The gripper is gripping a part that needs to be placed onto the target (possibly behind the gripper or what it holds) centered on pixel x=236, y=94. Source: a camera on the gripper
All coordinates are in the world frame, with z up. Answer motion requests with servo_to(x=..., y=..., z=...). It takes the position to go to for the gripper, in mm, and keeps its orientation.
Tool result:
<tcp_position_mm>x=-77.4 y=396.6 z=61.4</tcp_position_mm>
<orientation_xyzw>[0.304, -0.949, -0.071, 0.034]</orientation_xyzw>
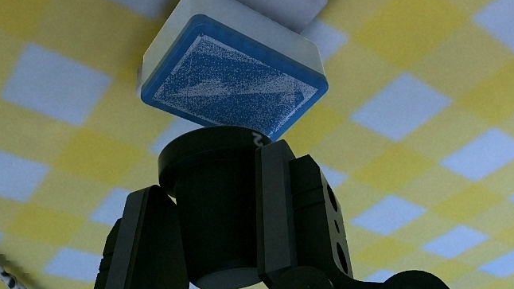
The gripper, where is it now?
x=-77.4 y=396.6 z=61.4
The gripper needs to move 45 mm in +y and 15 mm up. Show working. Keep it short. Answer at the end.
Now at x=-77.4 y=396.6 z=61.4
Move by x=0.0 y=45.0 z=15.0
x: -77.4 + 0.0 = -77.4
y: 396.6 + 45.0 = 441.6
z: 61.4 + 15.0 = 76.4
So: servo_to(x=-77.4, y=441.6, z=76.4)
